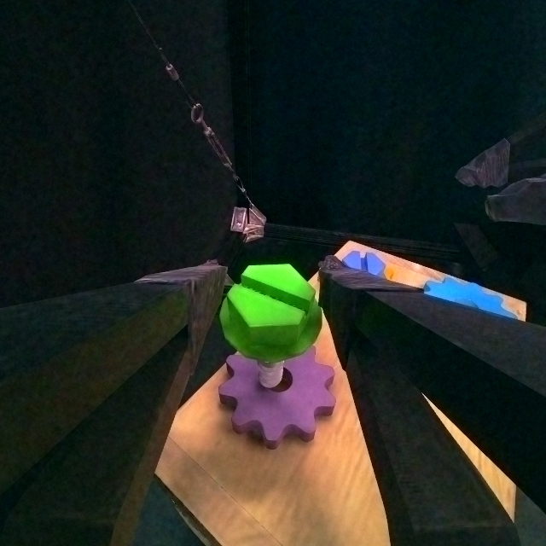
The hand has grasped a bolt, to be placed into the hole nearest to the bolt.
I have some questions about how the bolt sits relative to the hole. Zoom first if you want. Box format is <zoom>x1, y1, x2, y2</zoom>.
<zoom>200, 270, 360, 430</zoom>
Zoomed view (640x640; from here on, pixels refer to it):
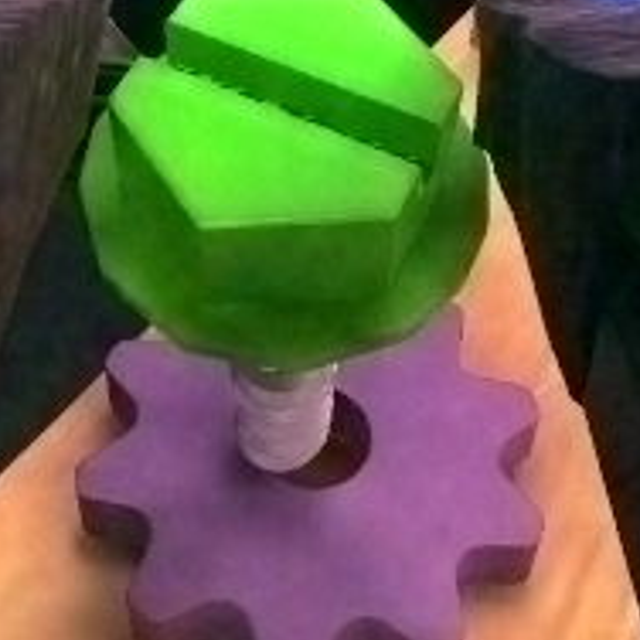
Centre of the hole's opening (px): (313, 434)
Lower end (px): (281, 425)
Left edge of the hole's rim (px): (255, 431)
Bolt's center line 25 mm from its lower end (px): (282, 317)
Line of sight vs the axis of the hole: 32°
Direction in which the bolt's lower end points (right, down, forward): [-0.01, 0.68, 0.74]
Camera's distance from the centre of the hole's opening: 14.5 cm
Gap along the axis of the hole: 3.5 mm
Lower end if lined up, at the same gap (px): (314, 417)
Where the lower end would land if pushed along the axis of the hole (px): (280, 442)

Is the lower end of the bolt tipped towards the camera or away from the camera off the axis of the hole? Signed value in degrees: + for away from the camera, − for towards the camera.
10

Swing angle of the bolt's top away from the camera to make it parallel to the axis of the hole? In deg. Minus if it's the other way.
10

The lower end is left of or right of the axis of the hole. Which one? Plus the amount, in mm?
3.8 mm left

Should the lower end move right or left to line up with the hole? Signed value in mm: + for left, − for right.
-3.8

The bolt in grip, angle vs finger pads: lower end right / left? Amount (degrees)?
1° right
